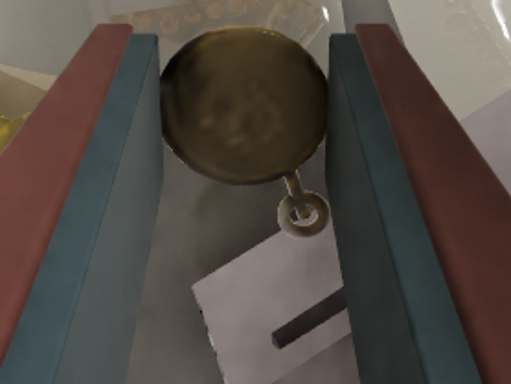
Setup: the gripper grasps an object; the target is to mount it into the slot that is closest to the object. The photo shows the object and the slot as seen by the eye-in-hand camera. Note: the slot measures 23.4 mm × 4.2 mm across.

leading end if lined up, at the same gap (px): (322, 244)
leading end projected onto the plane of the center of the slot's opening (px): (341, 283)

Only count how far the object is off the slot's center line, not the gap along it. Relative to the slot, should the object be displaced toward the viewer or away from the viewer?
Toward the viewer

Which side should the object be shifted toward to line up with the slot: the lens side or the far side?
the lens side
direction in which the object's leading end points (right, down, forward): [0.42, 0.82, 0.38]

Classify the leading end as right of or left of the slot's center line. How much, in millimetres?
left, 0.3 mm

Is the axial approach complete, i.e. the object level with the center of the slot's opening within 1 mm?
no

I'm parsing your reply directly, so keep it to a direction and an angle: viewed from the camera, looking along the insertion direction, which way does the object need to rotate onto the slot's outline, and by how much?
counterclockwise 17.5°

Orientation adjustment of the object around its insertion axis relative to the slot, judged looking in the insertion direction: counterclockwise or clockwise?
counterclockwise
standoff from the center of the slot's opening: 8.5 mm

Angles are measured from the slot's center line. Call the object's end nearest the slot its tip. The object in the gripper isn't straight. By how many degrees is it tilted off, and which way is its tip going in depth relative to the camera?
4.1°, tip away from the camera

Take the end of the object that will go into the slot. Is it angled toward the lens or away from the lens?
Away from the lens
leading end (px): (314, 234)
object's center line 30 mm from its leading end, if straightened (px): (207, 39)
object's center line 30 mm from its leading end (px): (209, 45)
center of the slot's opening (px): (349, 294)
